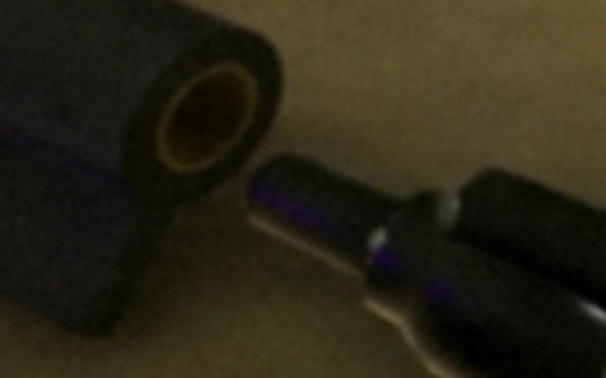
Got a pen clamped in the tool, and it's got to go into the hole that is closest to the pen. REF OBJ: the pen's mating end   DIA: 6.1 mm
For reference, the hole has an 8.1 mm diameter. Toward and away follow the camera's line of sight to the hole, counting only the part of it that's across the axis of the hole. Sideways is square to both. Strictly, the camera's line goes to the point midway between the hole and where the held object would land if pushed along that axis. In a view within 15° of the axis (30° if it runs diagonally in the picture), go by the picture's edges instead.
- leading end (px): (263, 180)
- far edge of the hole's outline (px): (238, 131)
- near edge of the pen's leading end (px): (241, 171)
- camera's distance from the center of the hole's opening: 8.3 cm
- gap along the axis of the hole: 7.5 mm
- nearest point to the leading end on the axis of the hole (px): (280, 148)
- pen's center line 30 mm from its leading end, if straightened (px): (595, 332)
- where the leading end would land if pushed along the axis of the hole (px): (192, 148)
